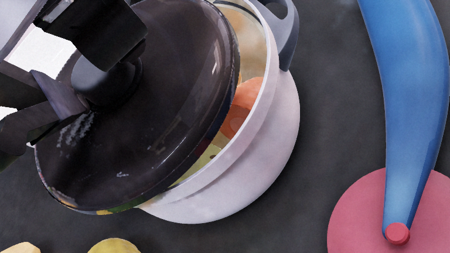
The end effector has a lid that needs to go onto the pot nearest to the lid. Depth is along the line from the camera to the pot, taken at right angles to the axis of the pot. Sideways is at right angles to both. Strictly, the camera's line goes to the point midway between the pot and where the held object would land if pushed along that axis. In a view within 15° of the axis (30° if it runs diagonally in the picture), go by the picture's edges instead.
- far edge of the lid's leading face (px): (87, 56)
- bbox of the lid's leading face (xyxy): [45, 2, 241, 215]
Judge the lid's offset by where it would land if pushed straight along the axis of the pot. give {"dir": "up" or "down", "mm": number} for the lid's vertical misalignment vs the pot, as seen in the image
{"dir": "down", "mm": 13}
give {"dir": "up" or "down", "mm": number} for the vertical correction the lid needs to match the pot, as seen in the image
{"dir": "up", "mm": 13}
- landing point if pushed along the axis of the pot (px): (139, 103)
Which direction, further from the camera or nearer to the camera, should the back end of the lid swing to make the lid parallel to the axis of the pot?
nearer
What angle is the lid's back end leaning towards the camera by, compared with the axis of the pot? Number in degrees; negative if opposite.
-1.6
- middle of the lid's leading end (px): (135, 99)
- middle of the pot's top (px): (158, 84)
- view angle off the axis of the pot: 50.4°
